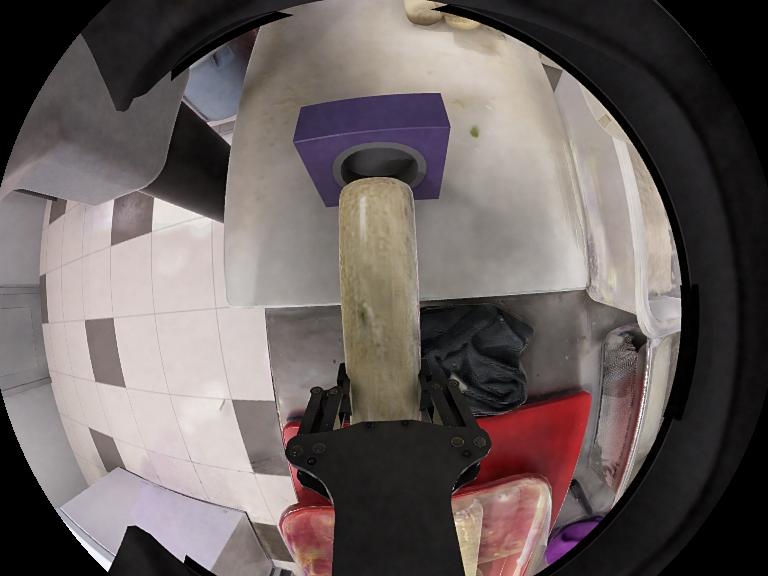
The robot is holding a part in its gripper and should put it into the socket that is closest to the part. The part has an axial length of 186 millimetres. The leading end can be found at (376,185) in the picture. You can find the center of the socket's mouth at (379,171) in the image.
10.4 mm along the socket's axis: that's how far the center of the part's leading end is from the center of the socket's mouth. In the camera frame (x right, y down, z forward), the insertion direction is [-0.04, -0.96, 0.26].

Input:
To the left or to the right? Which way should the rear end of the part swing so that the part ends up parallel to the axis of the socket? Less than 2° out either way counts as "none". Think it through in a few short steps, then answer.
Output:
Leading end at (376,185)
50 mm back along its center line: (379,264)
If it were straight, that would be at (378,259)
The difference has a component of 0.3 px to the right
At about 1.75 px/mm, that's 0.3 / 1.75 = 0.2 mm
Its rear end leans asin(0.2 / 50) = 0° that way
Answer: none
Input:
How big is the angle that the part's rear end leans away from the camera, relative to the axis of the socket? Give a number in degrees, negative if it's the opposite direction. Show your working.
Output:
If it were straight, the part would be seen about 53° from end-on
It's seen about 68° from end-on
Its rear end leans 68 - 53 = 15° further from the camera, so its leading end points nearer to the camera
Answer: +15
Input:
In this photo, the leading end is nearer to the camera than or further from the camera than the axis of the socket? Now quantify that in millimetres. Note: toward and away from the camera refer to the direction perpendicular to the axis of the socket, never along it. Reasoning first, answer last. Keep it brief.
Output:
Leading end at (376,185), socket at (379,171)
Gap along the axis ≈ 10.4 mm
Pushed straight in, it lands at (375,172)
Its miss has a component of 0.6 px further from the camera
Scale that way ≈ 0.96 px/mm
Offset = 0.6 / 0.96 = 0.6 mm
Answer: further, 0.6 mm
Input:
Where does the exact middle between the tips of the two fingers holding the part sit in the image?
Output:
(383,368)
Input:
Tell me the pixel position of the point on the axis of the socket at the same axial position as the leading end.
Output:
(380,184)
